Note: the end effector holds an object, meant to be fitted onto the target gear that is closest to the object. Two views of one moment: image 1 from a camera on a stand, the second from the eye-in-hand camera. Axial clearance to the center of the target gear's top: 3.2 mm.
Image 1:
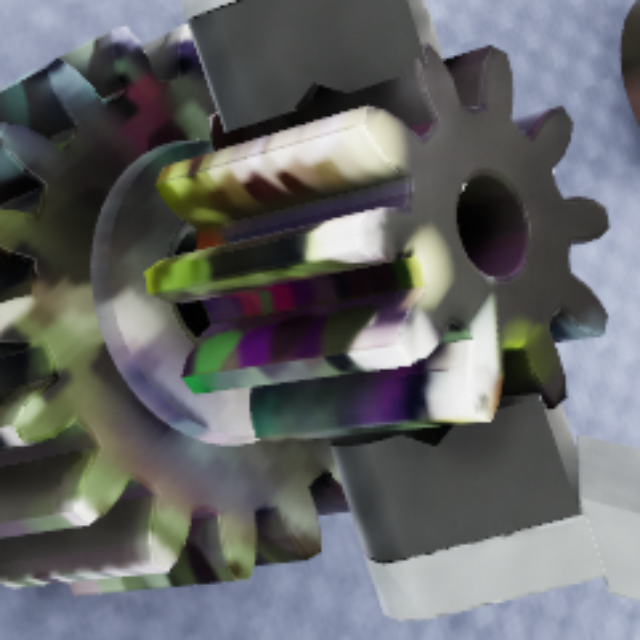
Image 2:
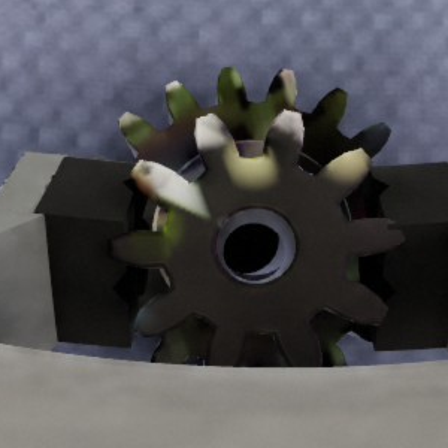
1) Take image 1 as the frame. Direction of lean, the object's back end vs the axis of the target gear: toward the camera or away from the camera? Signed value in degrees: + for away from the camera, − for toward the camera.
0.0
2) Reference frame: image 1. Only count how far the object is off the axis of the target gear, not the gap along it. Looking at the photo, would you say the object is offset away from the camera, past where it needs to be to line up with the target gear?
Yes
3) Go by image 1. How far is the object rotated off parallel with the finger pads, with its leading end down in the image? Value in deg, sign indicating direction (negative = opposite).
0.2
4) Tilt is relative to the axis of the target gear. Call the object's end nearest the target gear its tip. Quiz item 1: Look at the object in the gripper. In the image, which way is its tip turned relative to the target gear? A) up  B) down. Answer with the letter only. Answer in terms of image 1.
A
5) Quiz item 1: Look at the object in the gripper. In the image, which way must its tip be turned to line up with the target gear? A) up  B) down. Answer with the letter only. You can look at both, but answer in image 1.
B
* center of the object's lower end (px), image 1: [276, 271]
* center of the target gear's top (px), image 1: [230, 285]
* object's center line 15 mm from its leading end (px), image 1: [399, 245]
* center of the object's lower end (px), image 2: [253, 252]
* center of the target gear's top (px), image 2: [254, 233]
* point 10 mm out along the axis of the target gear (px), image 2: [259, 230]
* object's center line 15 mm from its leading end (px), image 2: [254, 248]
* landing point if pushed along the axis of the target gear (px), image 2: [252, 252]
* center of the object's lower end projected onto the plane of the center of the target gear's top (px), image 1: [252, 278]
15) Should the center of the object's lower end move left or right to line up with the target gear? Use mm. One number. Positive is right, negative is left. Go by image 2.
0.3
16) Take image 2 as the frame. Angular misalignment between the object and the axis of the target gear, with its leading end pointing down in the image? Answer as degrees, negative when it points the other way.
0.4
